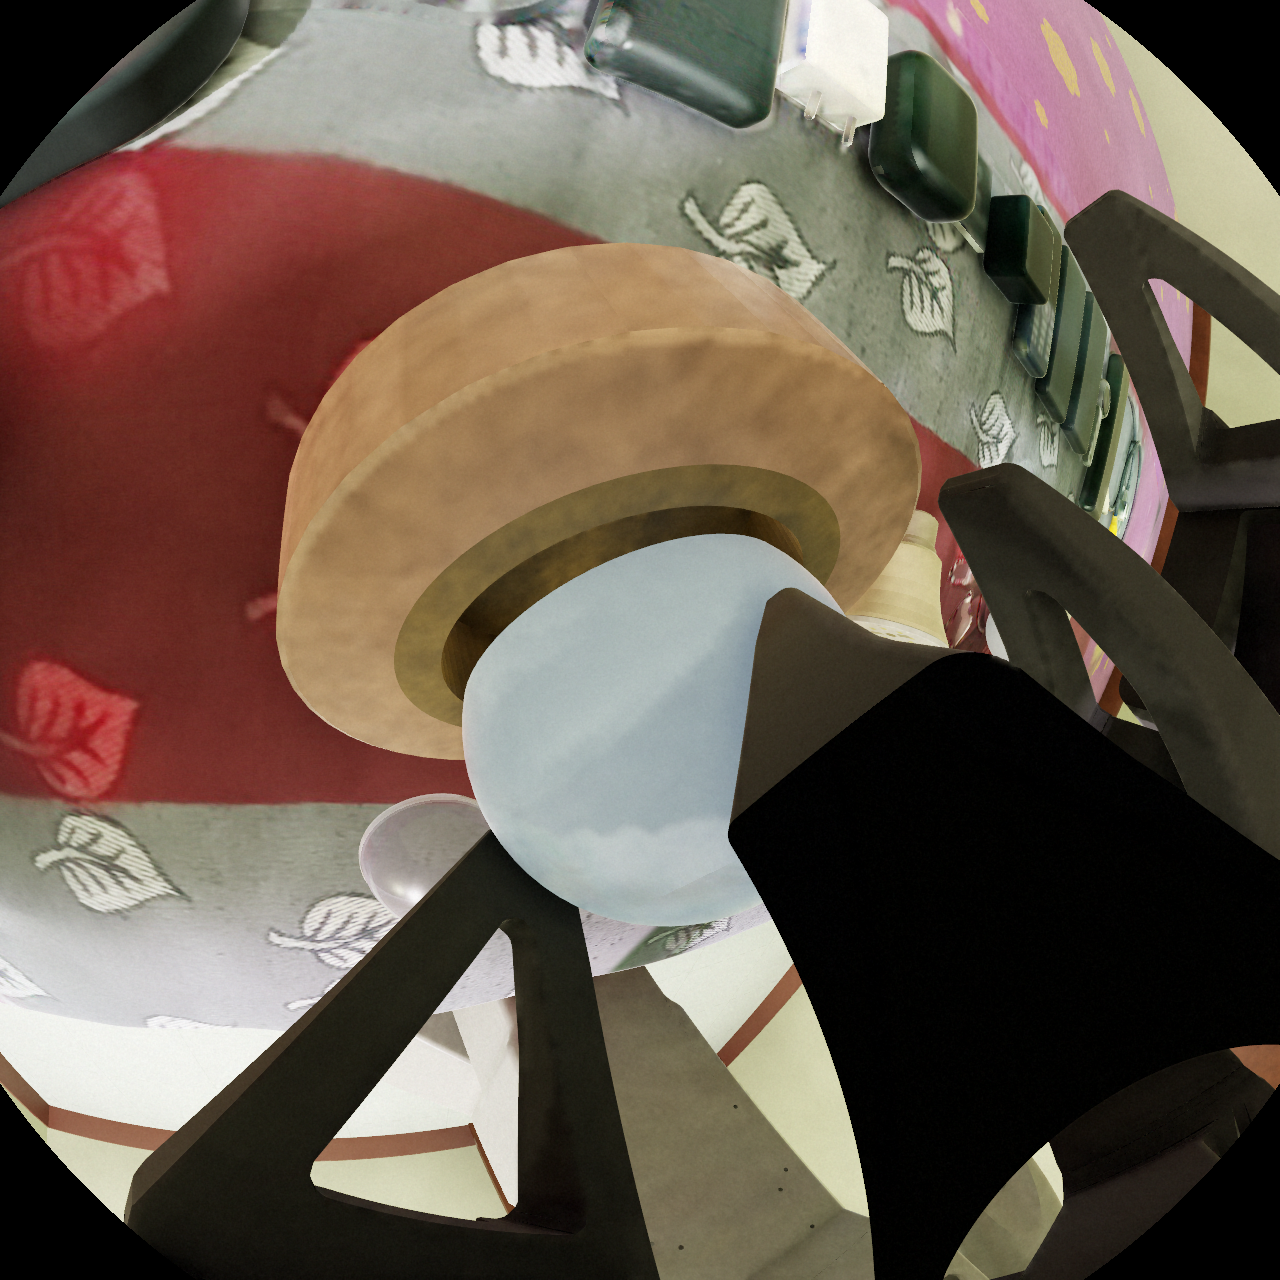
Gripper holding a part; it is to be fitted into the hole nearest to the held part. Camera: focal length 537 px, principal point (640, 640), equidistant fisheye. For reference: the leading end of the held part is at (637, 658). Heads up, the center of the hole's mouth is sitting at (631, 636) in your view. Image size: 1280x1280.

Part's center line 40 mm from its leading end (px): (753, 889)
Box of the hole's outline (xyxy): [441, 506, 803, 717]
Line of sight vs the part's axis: 65°
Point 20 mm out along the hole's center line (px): (673, 747)
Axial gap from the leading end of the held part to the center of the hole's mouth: 4.2 mm
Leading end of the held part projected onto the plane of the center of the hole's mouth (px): (628, 636)
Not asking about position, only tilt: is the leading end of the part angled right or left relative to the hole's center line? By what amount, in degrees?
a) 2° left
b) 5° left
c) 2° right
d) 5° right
b
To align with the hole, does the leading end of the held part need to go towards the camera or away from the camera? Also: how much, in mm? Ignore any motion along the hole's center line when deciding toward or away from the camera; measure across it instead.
Away, 0.4 mm
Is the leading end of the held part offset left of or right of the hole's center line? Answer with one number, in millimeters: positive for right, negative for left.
-0.4
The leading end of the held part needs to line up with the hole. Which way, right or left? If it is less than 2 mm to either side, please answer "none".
none
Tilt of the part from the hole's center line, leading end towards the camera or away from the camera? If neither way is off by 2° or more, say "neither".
neither
